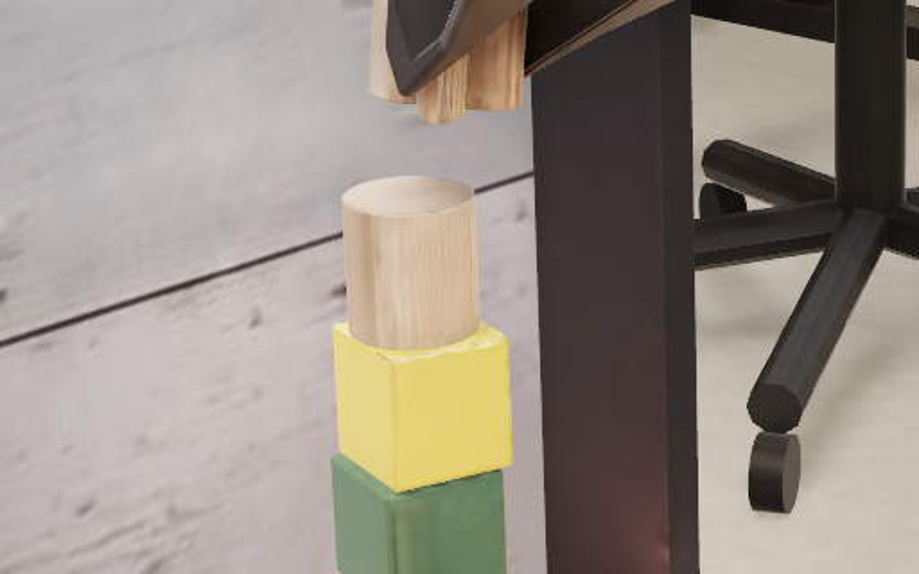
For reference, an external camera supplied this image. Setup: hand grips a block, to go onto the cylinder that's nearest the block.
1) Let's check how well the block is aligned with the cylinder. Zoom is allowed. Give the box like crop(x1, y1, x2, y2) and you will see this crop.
crop(230, 0, 580, 350)
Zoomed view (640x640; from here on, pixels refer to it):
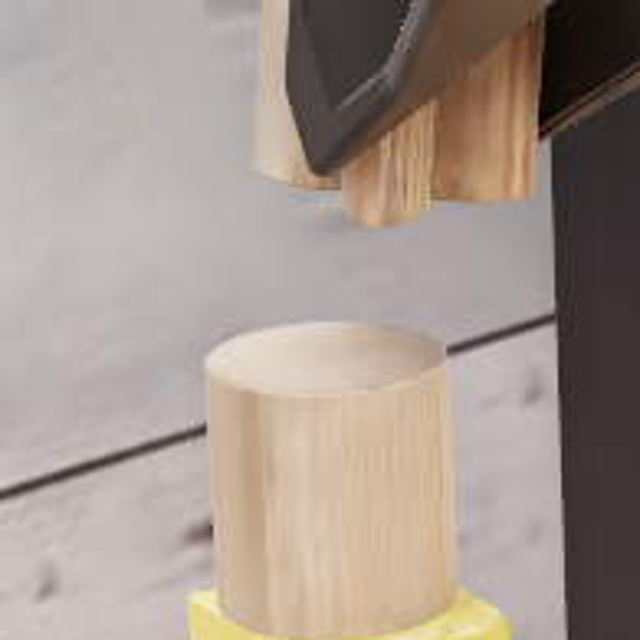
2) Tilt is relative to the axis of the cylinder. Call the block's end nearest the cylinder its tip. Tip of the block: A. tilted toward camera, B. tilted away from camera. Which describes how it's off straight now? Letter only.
B
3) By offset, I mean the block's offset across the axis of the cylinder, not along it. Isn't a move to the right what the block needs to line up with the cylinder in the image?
No
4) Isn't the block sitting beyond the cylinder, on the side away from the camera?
Yes
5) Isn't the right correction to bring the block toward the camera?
Yes
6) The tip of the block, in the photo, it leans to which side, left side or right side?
left
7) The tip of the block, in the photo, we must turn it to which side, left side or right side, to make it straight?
right
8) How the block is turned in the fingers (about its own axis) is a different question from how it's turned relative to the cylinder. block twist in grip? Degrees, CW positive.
-5.5°
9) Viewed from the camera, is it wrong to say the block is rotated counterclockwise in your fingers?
No
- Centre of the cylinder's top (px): (325, 356)
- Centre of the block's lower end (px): (393, 184)
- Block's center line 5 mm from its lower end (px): (395, 143)
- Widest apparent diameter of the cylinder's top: 243 px
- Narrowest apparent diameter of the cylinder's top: 72 px
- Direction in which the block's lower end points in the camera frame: [-0.05, 0.93, 0.37]
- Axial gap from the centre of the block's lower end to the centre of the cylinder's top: 19.3 mm
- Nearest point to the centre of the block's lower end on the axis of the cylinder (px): (318, 196)
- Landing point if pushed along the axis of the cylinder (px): (400, 344)
